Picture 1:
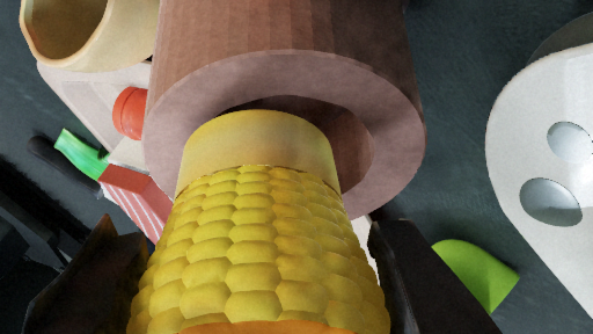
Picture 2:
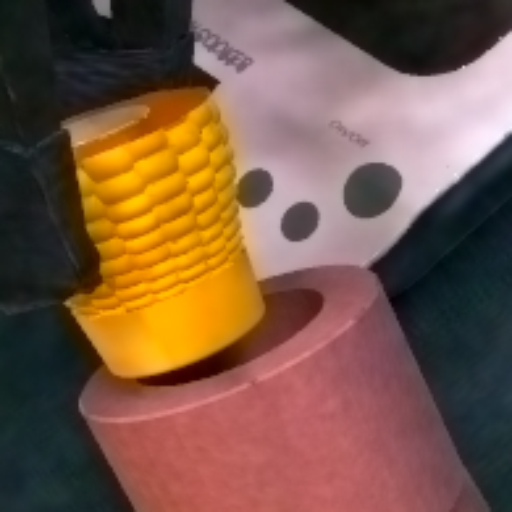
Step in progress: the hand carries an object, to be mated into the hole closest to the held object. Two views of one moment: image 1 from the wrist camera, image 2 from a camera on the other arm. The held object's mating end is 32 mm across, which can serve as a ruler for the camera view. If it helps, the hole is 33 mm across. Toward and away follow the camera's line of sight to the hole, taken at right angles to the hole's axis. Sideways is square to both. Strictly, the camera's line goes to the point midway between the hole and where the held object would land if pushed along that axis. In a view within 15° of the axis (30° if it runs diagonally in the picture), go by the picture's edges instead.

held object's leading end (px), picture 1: (258, 156)
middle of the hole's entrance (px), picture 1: (285, 157)
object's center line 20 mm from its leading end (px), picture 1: (259, 257)
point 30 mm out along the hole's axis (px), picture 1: (290, 307)
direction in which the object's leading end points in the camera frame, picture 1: [-0.04, -0.80, 0.60]
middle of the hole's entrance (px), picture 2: (232, 335)
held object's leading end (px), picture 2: (190, 339)
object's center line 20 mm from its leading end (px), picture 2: (140, 236)
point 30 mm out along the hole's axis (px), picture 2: (155, 182)
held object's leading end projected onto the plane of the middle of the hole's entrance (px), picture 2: (198, 354)
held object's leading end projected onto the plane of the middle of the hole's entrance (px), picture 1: (258, 143)

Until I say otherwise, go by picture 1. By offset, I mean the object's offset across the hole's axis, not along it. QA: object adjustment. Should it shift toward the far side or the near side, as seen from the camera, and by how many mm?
Far side, 4.4 mm

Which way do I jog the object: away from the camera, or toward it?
away

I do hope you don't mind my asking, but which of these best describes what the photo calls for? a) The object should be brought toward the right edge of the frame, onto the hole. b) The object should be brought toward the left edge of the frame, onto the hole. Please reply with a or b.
a

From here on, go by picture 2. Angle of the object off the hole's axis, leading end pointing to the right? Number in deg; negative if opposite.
-1
